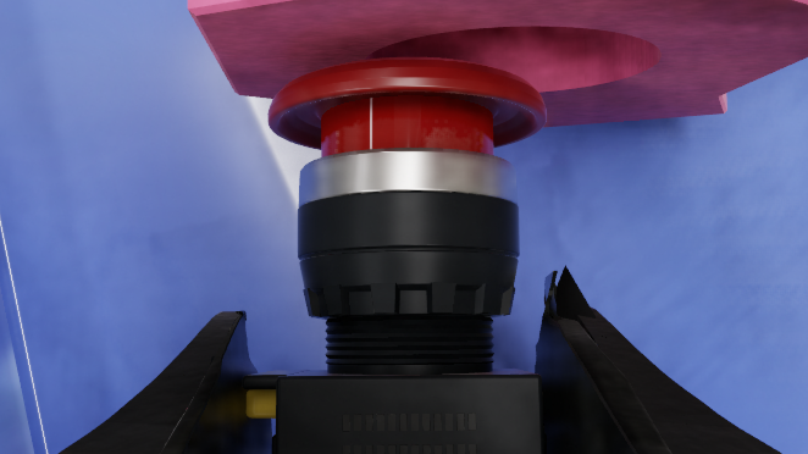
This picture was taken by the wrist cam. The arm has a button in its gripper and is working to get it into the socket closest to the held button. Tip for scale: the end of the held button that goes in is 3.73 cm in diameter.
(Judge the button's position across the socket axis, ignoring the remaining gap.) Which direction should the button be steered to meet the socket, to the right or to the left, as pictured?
It should be steered to the right.

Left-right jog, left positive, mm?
-13.9 mm

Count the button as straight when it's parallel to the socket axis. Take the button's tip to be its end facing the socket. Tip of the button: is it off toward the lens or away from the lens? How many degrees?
Away from the lens, 5°

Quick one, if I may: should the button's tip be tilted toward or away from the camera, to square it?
Toward

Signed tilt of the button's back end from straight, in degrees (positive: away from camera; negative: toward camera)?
-5°
